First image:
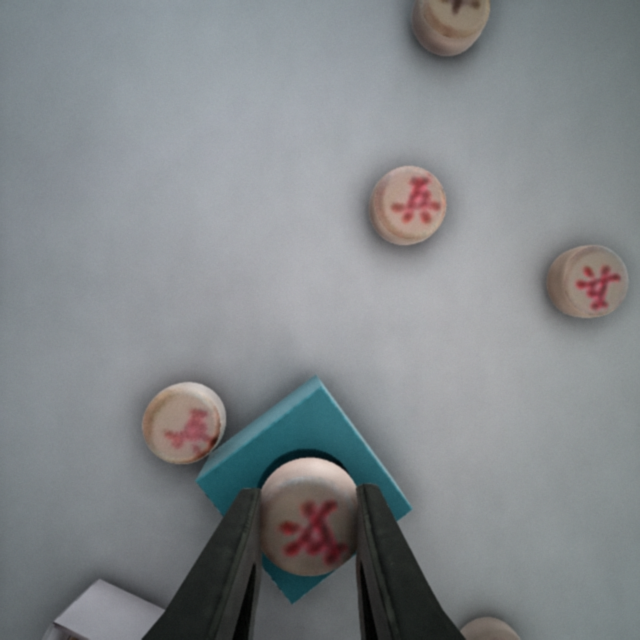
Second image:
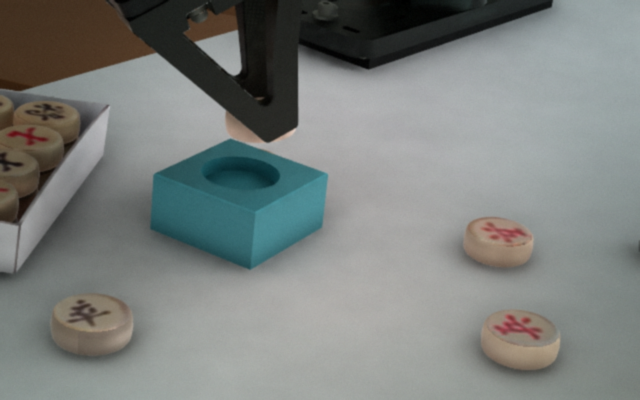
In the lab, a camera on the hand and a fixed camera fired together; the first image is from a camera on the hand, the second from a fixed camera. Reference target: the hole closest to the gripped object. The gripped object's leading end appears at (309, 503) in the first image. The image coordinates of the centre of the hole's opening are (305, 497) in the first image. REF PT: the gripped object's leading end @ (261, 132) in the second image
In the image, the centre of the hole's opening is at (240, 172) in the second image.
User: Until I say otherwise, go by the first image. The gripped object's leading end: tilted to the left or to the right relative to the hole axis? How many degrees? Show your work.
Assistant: Leading end at (309, 503)
10 mm back along its center line: (308, 528)
If it were straight, that would be at (312, 524)
The difference has a component of 3.7 px to the left
At about 4.31 px/mm, that's 3.7 / 4.31 = 0.9 mm
Its tail end leans asin(0.9 / 10) = 5° that way, so its leading end points to the right
Answer: right, 5°
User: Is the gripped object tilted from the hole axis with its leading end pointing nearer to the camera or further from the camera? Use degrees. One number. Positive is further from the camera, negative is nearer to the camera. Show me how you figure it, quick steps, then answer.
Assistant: If it were straight, the gripped object would be seen about 27° from end-on
It's seen about 32° from end-on
Its tail end leans 32 - 27 = 5° further from the camera, so its leading end points nearer to the camera
Answer: -5
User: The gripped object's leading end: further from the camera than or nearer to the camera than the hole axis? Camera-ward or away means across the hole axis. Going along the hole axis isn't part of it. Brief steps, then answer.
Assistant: The first image: leading end at (309, 503), hole at (305, 497)
The second image: leading end at (261, 132), hole at (240, 172)
Let g be the gap along the axis, d the offset away from the first image's camera, and s the offset to the right in the first image
s ≈ 1.1 mm
In the first image it looks 1.4 mm out along the axis: 0.44 g + 0.9 d - 0.01 s = 1.4
In the second image it looks 15.8 mm out along the axis: 0.91 g - 0.18 d - 0.37 s = 15.8
Solving: g = 16.5 mm, d = -6.5 mm
Answer: nearer
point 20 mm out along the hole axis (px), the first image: (308, 536)
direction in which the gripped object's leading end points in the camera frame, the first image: [-0.01, -0.10, 0.99]
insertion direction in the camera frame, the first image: [-0.08, -0.01, 1.00]
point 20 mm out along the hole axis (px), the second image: (244, 124)
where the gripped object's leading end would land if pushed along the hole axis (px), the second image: (257, 172)
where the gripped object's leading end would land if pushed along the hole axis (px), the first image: (306, 476)
